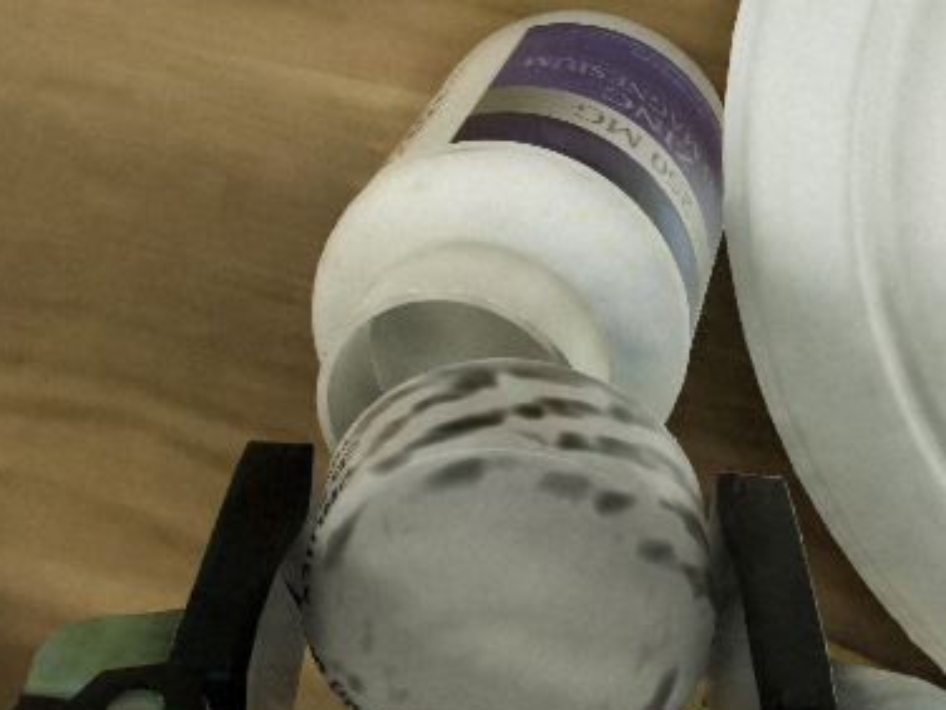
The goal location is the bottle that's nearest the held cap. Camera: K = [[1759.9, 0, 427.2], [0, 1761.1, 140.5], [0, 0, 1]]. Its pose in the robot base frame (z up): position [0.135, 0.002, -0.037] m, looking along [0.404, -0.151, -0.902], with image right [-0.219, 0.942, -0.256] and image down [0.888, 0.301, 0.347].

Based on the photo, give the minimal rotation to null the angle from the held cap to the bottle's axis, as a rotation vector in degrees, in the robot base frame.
[10, 1, 0]

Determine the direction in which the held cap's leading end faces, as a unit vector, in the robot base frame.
[0.01, -0.17, -0.99]

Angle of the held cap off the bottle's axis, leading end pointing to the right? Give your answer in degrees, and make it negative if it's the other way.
-10

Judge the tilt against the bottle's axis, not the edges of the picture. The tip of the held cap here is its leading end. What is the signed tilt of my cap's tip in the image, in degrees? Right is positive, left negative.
-10°

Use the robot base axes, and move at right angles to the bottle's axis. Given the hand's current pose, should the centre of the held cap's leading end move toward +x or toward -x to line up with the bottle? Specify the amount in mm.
0.6 mm -x

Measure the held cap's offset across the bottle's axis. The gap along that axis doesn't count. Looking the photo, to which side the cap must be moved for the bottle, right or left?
Left

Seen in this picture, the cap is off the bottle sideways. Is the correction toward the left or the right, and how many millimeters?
Toward the left, 9.9 mm
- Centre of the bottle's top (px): (451, 419)
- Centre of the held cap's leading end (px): (512, 515)
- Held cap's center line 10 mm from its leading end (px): (507, 575)
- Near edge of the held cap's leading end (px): (581, 361)
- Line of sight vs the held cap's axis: 34°
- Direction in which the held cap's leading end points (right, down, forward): [0.09, -0.38, 0.92]
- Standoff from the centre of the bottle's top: 12.5 mm
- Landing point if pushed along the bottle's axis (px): (536, 453)
